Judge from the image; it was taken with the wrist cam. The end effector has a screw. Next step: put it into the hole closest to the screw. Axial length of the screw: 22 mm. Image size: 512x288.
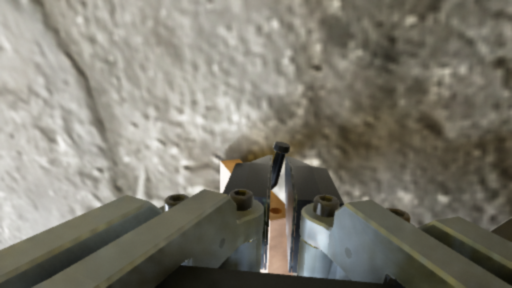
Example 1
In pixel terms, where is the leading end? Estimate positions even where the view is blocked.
(270, 189)
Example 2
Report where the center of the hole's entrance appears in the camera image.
(275, 210)
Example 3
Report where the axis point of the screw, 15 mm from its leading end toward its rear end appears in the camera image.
(278, 159)
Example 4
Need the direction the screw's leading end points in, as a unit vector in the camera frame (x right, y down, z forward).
[-0.21, 0.93, 0.30]
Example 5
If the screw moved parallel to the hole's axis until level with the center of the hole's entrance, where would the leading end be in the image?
(270, 199)
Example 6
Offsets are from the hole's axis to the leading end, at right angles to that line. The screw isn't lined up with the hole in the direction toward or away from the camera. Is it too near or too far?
Too far
